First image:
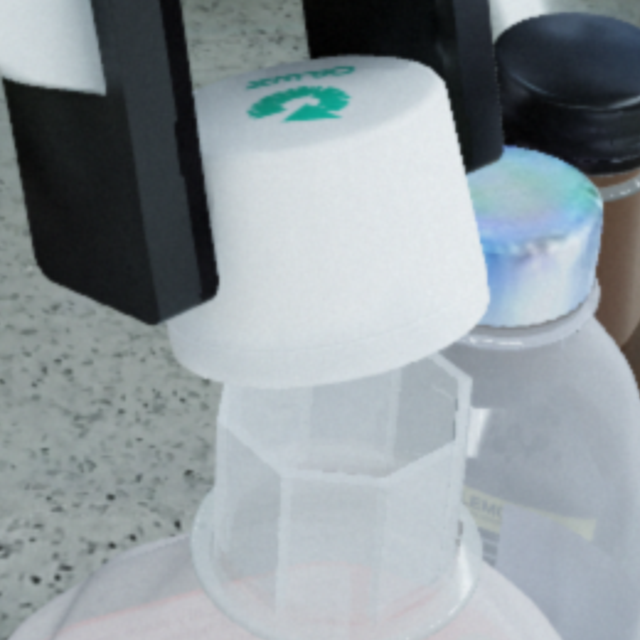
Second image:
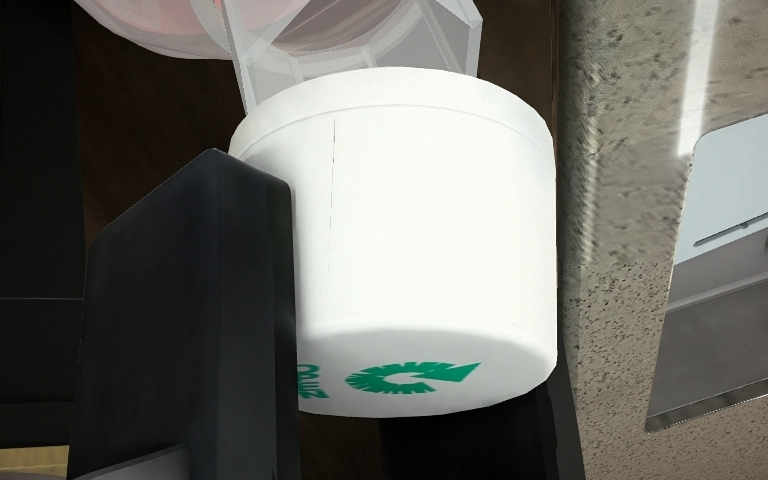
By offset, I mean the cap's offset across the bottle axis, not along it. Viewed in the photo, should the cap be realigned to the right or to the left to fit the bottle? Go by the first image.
Right
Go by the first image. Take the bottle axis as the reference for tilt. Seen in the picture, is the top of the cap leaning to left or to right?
left
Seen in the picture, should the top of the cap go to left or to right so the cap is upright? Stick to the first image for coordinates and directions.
right
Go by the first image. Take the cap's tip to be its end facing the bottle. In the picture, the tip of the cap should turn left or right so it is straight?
left
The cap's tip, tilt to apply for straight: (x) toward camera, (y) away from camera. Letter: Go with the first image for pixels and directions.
y
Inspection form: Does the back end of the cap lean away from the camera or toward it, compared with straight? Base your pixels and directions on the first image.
The back end leans 15° away from the camera.
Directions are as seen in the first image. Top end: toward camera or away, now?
away
